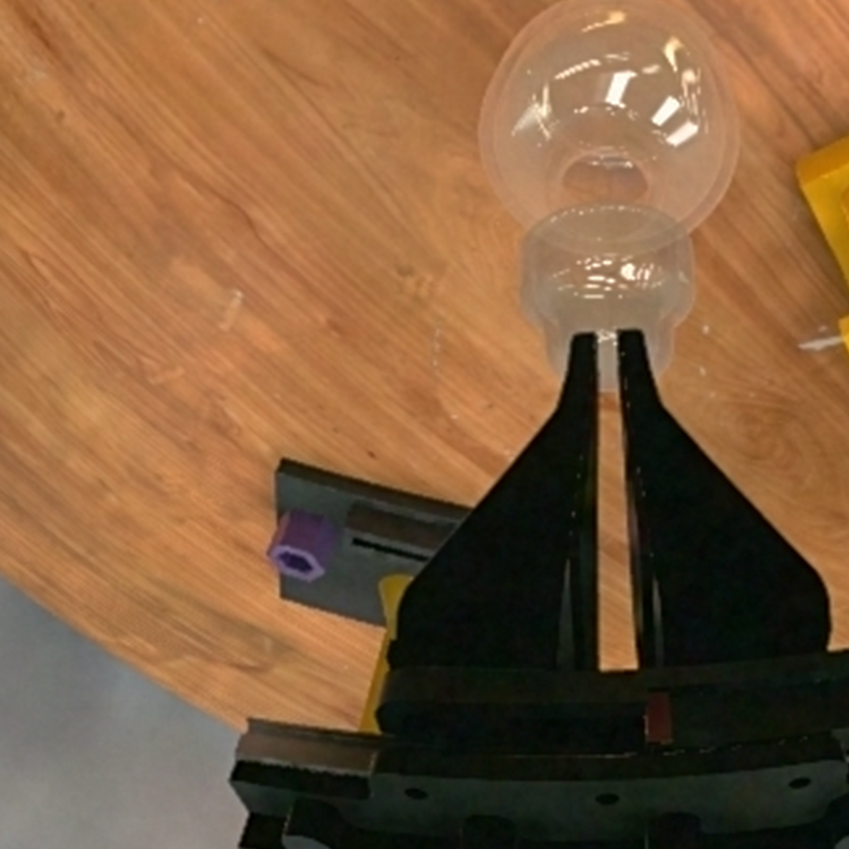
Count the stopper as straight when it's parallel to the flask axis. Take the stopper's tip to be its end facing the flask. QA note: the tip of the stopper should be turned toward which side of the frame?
Right
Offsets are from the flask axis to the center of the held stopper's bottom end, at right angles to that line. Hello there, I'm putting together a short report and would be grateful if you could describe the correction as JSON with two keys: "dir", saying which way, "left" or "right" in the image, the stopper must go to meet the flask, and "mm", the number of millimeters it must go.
{"dir": "left", "mm": 1.5}
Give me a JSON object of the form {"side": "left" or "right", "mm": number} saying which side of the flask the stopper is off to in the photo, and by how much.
{"side": "right", "mm": 1.5}
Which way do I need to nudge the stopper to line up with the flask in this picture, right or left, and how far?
Left, 1.5 mm
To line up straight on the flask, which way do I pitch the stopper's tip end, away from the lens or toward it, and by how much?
Away from the lens, 22°
